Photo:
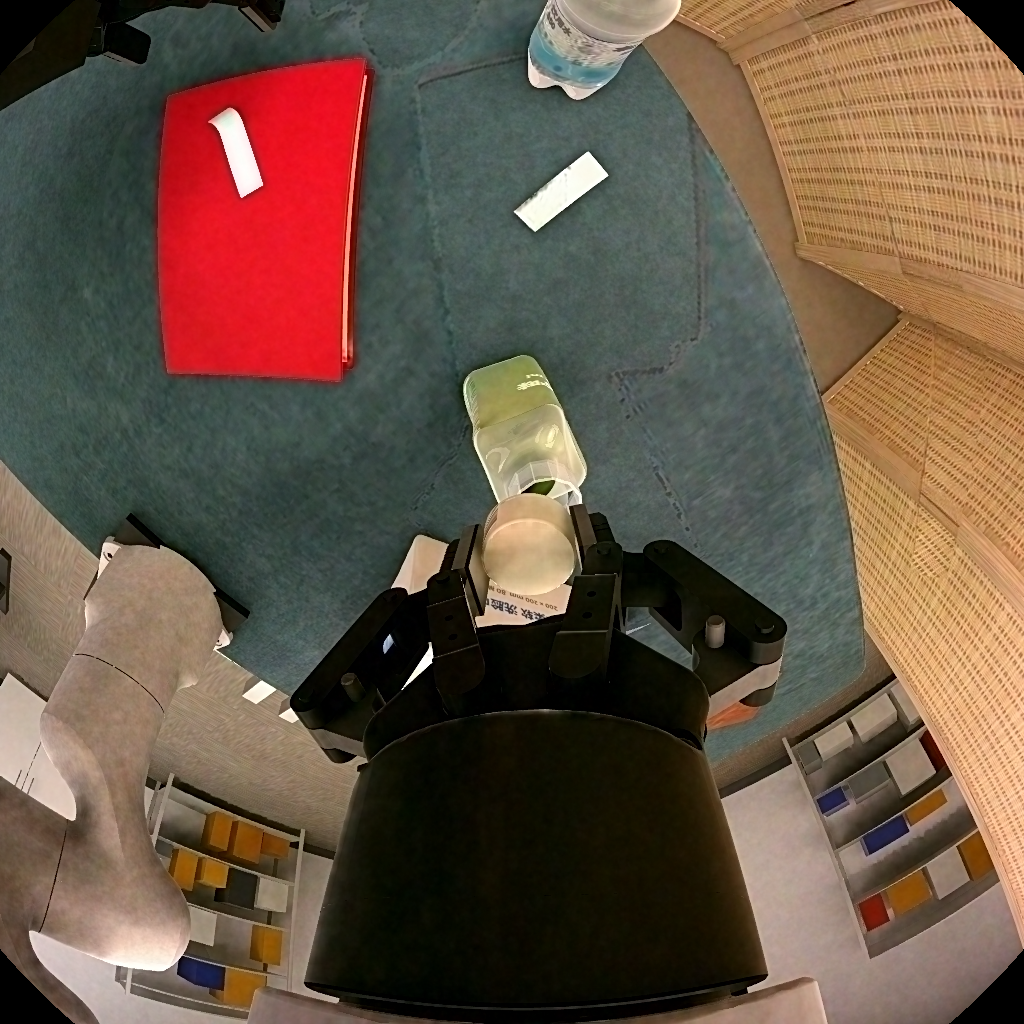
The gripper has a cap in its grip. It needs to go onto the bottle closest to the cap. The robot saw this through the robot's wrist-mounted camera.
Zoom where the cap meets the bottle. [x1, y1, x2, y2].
[400, 400, 600, 600]
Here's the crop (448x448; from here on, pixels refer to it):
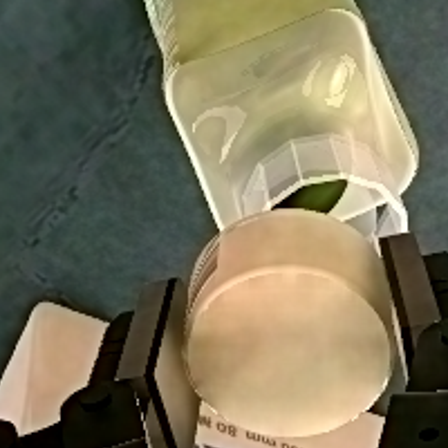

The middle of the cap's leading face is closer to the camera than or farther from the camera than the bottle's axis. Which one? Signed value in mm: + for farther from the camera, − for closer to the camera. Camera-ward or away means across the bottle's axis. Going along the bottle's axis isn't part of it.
+0.7

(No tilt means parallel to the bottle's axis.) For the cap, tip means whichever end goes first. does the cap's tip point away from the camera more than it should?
yes

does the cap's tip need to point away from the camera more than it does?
no

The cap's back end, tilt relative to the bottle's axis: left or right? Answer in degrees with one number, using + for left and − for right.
+6
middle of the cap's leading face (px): (289,298)
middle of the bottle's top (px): (329,243)
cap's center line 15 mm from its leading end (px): (289,342)
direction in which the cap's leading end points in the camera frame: [0.04, -0.49, 0.87]
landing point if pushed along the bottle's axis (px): (282,257)
